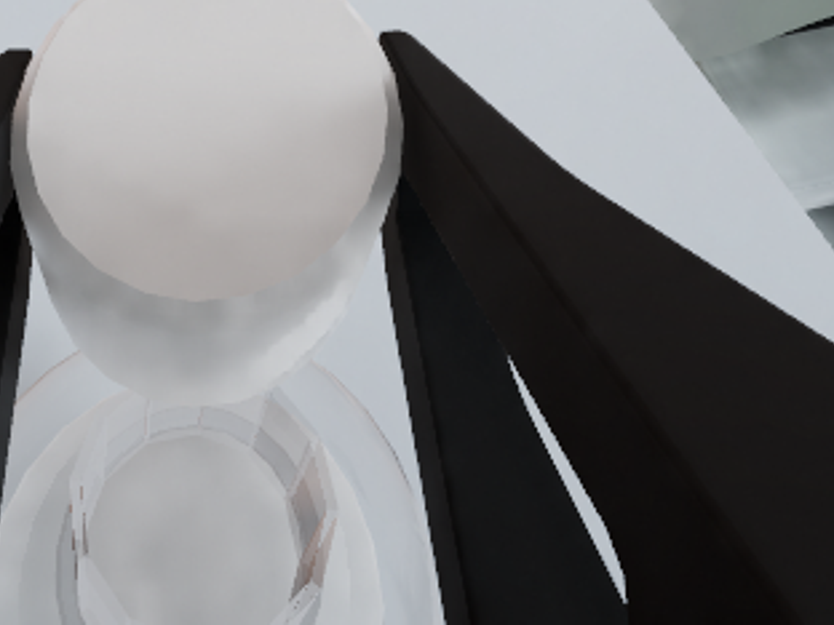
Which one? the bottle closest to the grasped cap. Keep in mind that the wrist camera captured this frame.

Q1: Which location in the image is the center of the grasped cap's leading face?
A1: [204, 219]

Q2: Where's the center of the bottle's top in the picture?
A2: [204, 495]

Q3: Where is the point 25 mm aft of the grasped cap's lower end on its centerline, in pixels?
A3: [205, 128]

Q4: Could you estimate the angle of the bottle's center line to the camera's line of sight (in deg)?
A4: 15 deg

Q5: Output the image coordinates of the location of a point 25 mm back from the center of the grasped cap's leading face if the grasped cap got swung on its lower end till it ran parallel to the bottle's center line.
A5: [223, 93]

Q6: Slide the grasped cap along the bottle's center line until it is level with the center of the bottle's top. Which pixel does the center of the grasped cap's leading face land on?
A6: [186, 337]

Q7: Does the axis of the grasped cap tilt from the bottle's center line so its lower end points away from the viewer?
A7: yes

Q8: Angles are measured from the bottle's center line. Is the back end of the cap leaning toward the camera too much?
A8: Yes

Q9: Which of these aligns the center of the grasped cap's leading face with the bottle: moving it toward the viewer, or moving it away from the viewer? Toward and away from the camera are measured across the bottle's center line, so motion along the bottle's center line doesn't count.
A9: toward

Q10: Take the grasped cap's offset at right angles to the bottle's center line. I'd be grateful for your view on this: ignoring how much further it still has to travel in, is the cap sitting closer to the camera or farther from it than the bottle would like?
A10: farther

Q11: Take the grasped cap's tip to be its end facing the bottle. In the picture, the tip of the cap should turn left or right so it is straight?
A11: left
